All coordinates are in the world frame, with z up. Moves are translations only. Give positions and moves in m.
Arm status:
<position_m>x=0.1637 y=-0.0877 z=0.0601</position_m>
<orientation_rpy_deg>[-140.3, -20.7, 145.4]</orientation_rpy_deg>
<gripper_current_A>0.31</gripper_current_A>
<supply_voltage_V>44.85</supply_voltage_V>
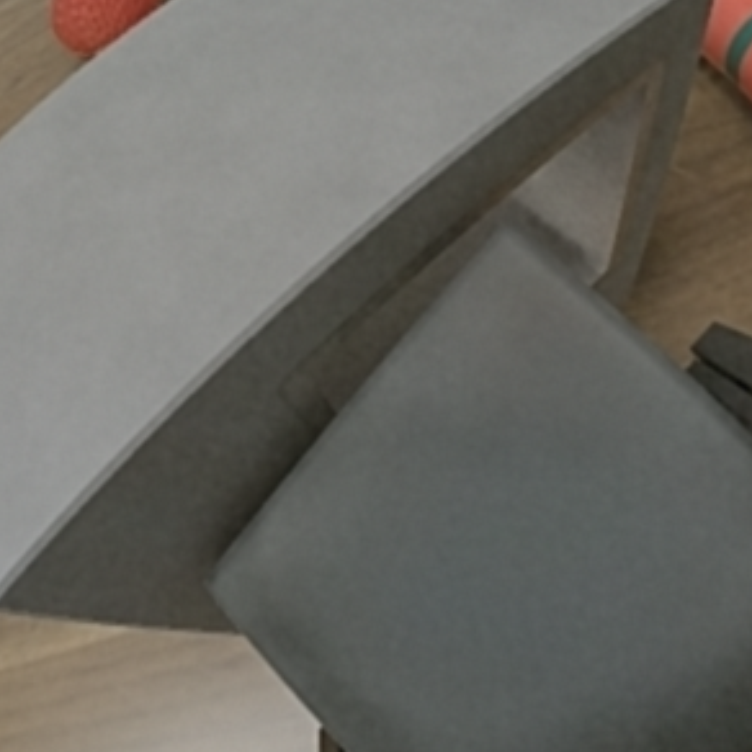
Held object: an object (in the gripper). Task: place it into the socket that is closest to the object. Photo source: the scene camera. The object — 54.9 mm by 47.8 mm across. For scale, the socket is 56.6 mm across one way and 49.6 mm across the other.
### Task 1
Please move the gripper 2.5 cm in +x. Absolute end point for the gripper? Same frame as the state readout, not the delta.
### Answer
x=0.1887 y=-0.0877 z=0.0601
